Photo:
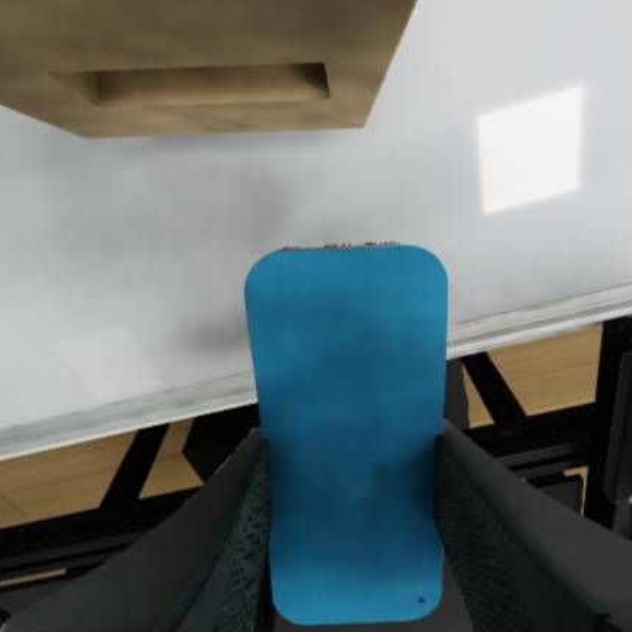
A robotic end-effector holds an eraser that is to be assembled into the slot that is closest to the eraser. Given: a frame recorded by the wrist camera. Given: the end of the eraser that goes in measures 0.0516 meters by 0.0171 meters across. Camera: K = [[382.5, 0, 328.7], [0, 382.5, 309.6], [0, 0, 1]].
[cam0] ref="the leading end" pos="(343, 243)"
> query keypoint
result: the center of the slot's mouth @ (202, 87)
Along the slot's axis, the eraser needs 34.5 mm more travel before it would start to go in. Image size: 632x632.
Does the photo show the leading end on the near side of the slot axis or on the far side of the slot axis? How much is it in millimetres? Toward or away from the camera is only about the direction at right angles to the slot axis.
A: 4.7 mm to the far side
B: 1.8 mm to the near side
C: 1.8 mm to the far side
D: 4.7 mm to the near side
A
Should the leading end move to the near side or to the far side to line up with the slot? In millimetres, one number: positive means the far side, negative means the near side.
-4.7
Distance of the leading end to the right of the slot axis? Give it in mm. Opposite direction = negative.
30.0
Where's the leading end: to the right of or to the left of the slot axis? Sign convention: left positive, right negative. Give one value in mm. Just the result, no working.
-30.0
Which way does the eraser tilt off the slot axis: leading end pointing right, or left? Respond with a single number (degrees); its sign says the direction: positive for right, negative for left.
-0.3
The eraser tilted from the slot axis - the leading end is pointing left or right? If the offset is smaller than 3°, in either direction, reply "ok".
ok
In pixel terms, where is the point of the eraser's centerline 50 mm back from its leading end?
(349, 423)
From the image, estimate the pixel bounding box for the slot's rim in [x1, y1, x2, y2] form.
[53, 63, 330, 107]
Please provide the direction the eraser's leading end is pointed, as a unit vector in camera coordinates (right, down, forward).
[-0.04, -0.98, -0.21]
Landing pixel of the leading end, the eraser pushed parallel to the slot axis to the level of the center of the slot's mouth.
(338, 95)
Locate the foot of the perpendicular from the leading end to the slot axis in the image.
(218, 250)
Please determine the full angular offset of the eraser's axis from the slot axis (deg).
0.8°
